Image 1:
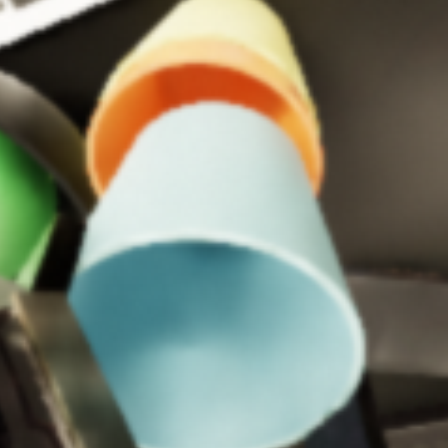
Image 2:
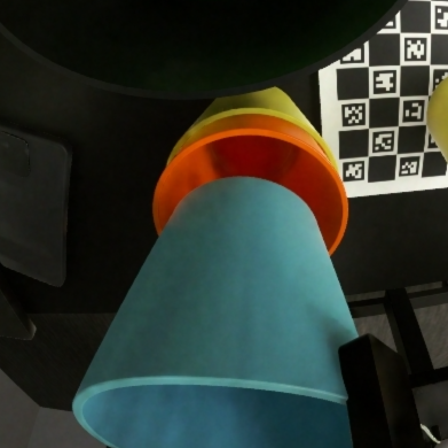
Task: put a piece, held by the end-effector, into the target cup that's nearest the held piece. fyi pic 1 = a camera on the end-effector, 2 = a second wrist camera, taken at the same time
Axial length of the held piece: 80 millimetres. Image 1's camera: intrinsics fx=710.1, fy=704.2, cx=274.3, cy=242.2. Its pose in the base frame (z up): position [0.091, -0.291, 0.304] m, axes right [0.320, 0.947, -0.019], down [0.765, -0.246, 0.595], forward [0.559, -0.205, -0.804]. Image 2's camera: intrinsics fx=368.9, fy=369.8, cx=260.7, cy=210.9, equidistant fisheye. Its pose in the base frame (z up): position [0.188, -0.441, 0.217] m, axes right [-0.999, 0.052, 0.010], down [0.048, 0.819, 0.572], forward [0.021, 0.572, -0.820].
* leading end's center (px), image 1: (216,180)
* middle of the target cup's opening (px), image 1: (204,168)
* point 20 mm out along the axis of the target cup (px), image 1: (198,201)
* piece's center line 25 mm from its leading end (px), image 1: (212,225)
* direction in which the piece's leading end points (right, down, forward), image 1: [-0.02, -0.61, 0.79]
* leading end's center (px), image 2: (243,238)
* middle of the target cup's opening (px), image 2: (250,221)
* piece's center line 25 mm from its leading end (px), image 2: (239,286)
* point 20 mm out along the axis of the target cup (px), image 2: (249,255)
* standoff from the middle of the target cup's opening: 5.5 mm
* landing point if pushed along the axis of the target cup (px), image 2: (244,229)
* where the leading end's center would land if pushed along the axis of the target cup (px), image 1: (218,171)
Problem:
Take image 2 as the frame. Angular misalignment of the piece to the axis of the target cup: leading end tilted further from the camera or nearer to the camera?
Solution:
nearer
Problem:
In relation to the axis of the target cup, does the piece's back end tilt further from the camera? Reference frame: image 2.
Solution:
yes
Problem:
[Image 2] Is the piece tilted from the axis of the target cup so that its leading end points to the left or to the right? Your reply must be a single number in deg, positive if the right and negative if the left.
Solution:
1
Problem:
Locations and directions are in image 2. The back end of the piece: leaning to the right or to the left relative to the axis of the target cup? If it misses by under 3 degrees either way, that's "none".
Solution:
none
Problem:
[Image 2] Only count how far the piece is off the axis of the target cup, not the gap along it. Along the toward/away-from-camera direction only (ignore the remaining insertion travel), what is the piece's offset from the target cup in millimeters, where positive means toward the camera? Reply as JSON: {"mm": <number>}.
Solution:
{"mm": -3.9}
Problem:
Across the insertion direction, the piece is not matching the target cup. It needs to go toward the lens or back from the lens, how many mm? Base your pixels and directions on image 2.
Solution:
Toward the lens, 3.9 mm.
